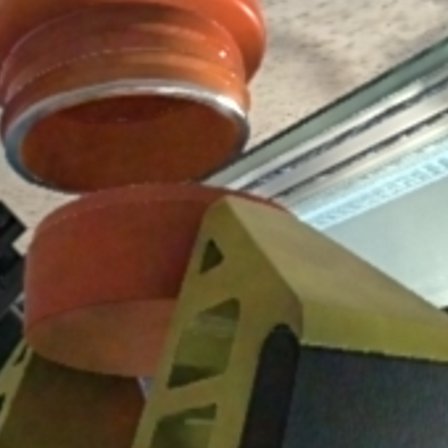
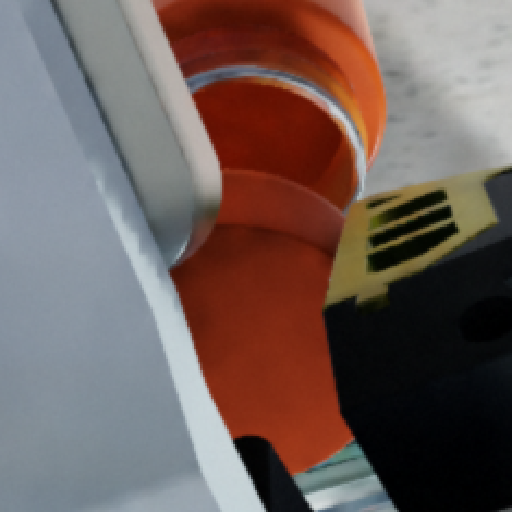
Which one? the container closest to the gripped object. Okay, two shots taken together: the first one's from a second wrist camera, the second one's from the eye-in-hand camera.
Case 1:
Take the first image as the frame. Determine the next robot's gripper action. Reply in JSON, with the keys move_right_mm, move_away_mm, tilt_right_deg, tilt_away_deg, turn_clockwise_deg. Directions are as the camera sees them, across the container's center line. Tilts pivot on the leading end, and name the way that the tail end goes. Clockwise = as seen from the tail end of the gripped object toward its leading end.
{"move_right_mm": -5.6, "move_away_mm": -15.4, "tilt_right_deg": 6, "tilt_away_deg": 6, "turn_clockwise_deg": 0}
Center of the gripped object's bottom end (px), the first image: (170, 249)
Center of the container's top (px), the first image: (128, 151)
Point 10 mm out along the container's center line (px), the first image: (133, 207)
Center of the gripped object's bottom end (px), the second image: (230, 301)
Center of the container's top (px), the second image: (244, 178)
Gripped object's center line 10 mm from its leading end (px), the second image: (228, 335)
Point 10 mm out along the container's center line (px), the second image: (246, 214)
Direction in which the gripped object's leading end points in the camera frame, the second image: [0.00, -0.52, 0.85]
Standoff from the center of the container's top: 13 mm
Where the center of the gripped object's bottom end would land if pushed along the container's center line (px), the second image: (229, 253)
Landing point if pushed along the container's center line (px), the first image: (163, 184)

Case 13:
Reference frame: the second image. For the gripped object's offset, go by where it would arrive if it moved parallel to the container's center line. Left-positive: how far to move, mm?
-3 mm

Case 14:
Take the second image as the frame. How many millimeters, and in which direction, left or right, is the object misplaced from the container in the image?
3 mm, left
